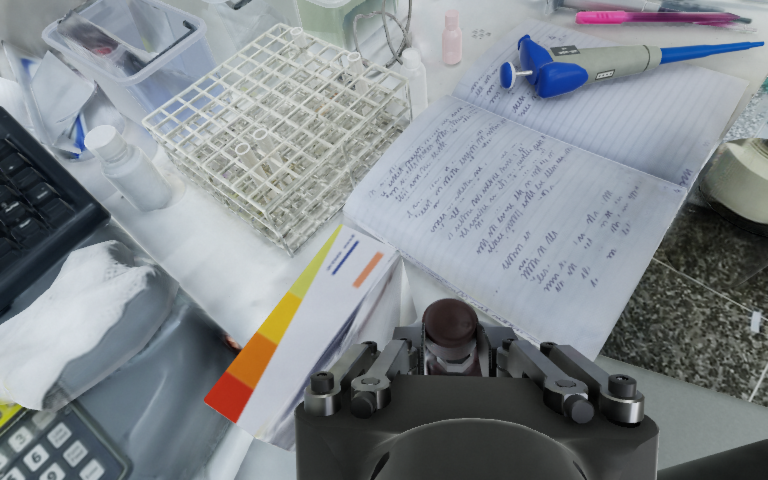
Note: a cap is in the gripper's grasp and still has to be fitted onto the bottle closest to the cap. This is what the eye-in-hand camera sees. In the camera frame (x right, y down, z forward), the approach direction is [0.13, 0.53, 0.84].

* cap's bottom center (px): x=450, y=335
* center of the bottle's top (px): x=455, y=348
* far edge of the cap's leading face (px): x=450, y=311
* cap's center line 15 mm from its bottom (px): x=450, y=320
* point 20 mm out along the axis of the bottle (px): x=455, y=335
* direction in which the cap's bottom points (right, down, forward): [0.10, 0.63, 0.77]
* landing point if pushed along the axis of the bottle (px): x=450, y=356

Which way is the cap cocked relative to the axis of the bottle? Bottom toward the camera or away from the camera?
toward

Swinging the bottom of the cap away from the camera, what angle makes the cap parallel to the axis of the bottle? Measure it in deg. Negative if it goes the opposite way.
+7

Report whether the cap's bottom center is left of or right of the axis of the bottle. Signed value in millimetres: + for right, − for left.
-3

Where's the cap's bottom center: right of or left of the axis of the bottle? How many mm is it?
left, 3 mm

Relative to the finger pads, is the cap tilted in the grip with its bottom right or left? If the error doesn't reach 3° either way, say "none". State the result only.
none

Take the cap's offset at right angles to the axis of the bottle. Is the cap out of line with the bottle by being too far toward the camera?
Yes

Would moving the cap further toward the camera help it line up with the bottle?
No

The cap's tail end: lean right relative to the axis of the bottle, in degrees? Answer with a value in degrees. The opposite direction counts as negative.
+1

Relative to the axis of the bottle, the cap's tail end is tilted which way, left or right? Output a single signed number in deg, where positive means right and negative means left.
+1
